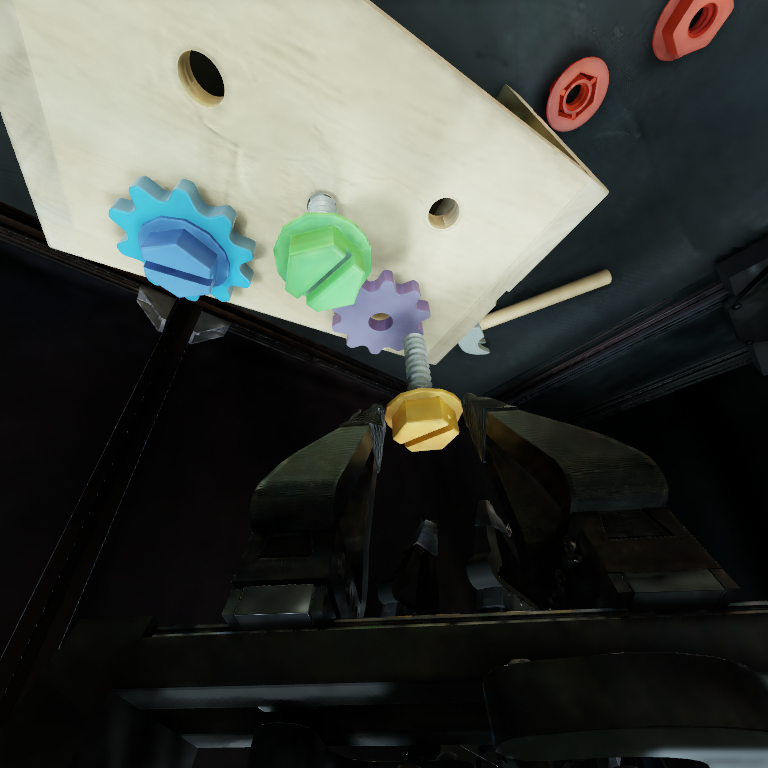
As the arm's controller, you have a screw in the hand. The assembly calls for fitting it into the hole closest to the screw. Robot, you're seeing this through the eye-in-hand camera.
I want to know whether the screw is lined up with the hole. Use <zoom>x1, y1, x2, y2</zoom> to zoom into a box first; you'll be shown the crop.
<zoom>320, 270, 480, 430</zoom>
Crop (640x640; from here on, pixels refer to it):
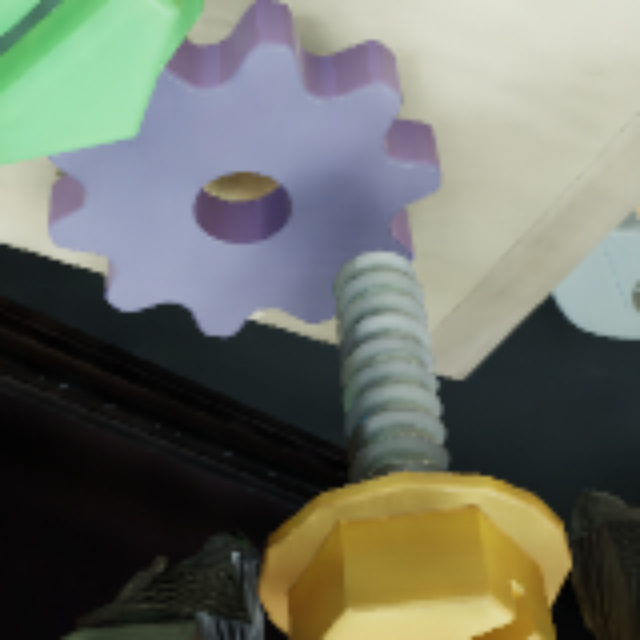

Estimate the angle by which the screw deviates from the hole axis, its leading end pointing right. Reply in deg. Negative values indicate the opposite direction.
+1

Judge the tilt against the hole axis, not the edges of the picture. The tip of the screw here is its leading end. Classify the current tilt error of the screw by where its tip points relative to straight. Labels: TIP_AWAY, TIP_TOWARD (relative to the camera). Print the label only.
TIP_AWAY

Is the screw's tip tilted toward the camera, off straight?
No.

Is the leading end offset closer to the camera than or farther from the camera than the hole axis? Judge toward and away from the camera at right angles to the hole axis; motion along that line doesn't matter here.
farther

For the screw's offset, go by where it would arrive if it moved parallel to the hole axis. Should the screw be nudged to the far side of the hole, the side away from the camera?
No

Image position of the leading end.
(374, 279)

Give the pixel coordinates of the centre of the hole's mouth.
(242, 210)

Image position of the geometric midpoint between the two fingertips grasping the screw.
(406, 535)

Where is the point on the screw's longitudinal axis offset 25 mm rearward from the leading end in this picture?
(390, 418)

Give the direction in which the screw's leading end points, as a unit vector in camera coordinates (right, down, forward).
[-0.02, -0.76, 0.65]

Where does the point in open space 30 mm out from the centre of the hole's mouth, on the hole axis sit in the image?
(252, 383)

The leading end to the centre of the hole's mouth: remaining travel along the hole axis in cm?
1.06 cm

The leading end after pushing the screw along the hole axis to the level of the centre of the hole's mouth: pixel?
(366, 222)

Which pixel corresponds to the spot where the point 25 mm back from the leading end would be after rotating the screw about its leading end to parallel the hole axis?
(394, 430)
